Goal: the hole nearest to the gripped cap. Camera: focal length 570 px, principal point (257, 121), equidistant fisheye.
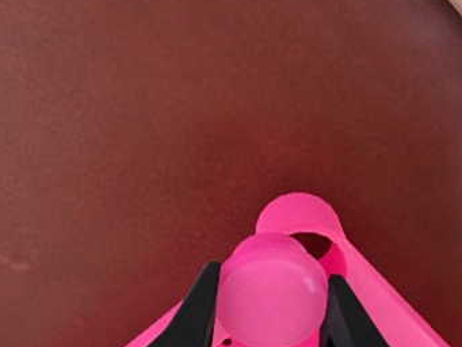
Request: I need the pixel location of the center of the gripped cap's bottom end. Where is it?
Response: (270, 267)
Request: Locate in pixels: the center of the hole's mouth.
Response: (304, 271)
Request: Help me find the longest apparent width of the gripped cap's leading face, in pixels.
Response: 80
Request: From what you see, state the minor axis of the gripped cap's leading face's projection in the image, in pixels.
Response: 69
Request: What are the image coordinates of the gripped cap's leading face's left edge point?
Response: (230, 271)
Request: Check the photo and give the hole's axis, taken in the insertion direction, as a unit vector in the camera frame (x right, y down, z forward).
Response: [0.01, -0.17, 0.99]
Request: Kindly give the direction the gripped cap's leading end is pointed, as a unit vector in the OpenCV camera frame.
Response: [0.00, -0.25, 0.97]
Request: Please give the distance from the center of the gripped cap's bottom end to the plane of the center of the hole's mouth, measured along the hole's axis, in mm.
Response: 1.7
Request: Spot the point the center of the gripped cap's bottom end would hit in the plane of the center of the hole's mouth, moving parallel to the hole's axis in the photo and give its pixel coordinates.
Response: (269, 265)
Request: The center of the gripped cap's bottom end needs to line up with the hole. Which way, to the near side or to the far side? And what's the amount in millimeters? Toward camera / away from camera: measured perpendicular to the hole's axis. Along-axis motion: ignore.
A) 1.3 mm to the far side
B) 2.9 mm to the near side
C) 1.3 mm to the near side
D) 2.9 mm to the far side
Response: D
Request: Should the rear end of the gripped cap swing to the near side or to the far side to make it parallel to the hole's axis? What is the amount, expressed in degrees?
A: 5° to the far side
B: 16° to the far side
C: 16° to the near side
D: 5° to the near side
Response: D
